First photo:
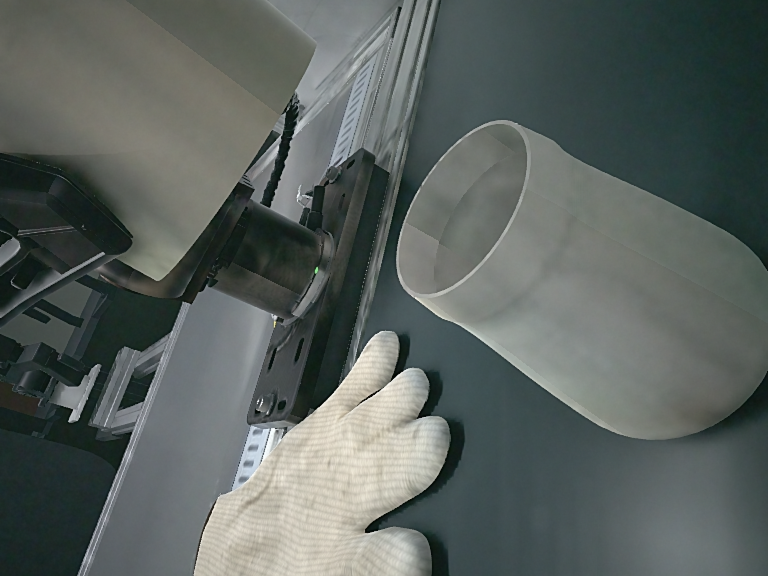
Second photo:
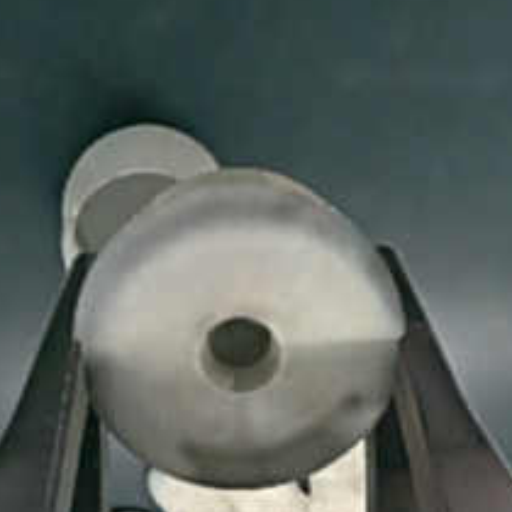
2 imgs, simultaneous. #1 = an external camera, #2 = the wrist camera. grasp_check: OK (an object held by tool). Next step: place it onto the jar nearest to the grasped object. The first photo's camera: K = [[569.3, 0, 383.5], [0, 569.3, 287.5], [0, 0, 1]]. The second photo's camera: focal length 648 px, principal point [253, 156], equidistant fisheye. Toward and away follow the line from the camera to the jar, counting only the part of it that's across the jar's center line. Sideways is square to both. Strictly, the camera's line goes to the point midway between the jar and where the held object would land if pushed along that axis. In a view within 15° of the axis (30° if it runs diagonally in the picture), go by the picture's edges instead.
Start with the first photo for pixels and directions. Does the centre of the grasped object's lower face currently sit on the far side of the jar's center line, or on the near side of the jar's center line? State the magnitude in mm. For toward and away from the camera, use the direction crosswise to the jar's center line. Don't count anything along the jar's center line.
12.6 mm to the near side

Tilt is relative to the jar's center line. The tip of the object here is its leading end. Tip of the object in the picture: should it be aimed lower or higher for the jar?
higher

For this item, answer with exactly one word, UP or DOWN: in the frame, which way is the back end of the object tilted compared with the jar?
UP

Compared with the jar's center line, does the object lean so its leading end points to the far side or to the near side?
Near side

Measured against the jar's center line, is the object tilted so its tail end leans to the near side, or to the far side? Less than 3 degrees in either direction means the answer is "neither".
Far side

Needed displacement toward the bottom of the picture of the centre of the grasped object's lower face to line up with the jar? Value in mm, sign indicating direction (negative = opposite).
-13.7
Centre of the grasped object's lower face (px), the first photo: [233, 160]
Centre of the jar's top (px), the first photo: [455, 208]
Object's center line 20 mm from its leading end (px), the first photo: [126, 87]
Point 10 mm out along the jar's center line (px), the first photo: [422, 188]
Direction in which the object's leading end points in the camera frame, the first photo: [0.76, 0.50, 0.40]
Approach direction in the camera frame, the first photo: [0.80, 0.39, 0.45]
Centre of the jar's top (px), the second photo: [146, 251]
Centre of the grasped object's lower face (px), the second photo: [237, 291]
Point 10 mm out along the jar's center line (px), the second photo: [146, 259]
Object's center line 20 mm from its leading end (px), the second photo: [238, 322]
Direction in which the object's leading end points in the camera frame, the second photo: [-0.03, -0.06, 1.00]
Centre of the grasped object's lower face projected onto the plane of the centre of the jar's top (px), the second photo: [212, 241]
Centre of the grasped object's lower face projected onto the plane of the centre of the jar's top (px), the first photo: [449, 275]

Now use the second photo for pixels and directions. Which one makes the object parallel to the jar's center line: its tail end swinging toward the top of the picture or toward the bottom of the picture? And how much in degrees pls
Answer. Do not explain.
1 degree down
